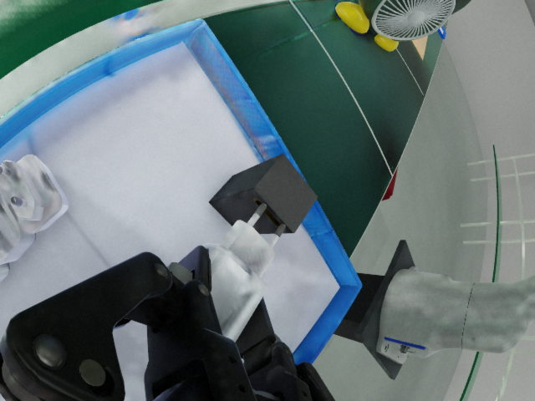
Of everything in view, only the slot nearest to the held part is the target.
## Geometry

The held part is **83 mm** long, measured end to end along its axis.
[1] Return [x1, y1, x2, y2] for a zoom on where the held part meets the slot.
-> [160, 190, 330, 360]
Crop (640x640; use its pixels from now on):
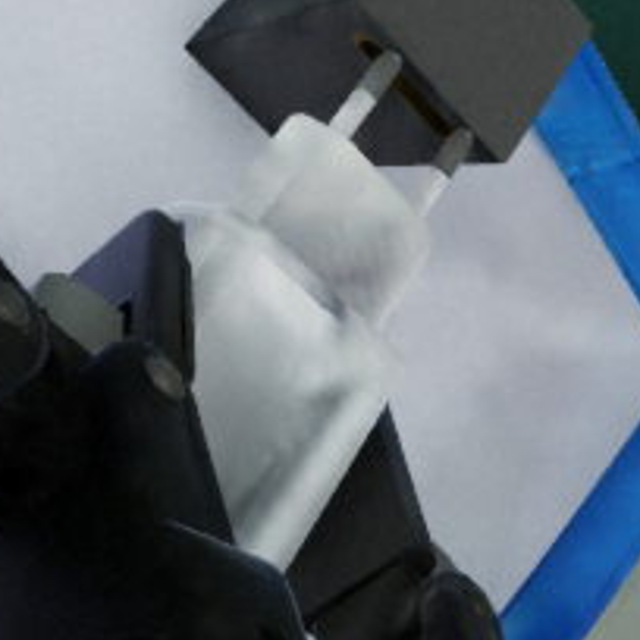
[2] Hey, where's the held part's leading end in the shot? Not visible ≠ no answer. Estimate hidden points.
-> (432, 93)
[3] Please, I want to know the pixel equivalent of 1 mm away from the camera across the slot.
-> 2.6
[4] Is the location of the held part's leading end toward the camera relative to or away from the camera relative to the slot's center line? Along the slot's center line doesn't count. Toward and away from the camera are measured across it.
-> Toward
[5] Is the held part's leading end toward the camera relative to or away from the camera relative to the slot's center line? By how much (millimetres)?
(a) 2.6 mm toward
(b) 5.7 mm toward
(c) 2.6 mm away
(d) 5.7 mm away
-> b
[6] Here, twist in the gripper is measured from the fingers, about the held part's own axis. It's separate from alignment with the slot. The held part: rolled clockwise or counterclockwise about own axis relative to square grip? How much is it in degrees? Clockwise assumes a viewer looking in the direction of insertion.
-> Counterclockwise, 3°
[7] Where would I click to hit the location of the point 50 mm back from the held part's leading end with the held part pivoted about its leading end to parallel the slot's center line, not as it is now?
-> (247, 342)
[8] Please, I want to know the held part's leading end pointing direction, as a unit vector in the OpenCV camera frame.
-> [0.53, -0.70, 0.48]
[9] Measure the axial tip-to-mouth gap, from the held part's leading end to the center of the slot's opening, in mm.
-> 0.5 mm
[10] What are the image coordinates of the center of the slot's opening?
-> (407, 89)
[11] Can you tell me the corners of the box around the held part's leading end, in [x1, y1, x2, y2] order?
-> [383, 44, 481, 138]
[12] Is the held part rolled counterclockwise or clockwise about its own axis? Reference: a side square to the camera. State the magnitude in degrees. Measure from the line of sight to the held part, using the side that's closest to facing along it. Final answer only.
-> Clockwise, 25°
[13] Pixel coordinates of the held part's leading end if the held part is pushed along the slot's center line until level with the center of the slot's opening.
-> (434, 90)
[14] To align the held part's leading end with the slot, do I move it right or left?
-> Left
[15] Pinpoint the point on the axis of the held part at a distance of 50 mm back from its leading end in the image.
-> (253, 346)
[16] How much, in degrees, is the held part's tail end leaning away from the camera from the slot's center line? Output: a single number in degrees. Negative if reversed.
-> -1
